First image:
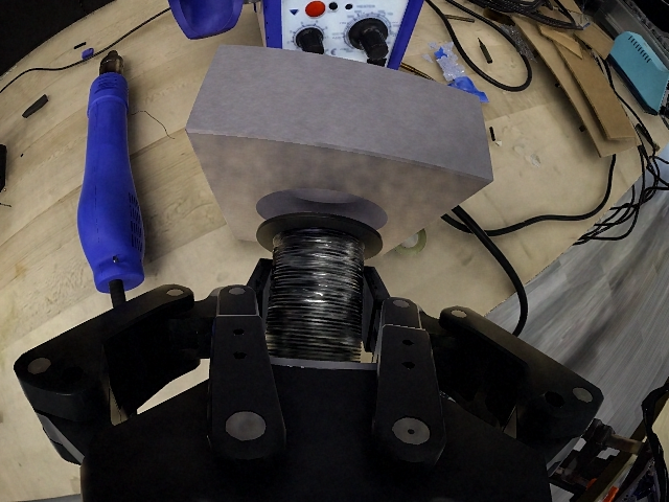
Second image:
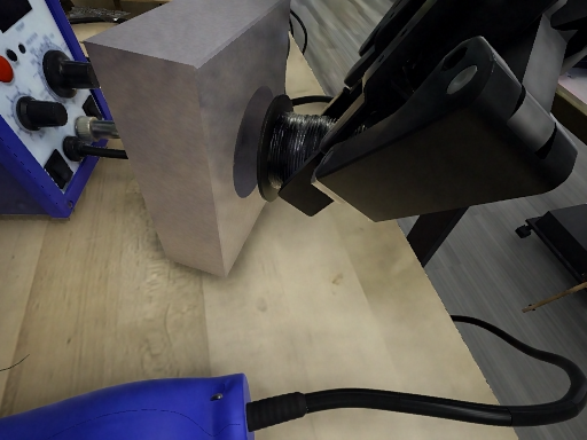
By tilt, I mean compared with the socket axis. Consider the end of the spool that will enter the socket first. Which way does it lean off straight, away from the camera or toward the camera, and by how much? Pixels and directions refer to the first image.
Away from the camera, 6°
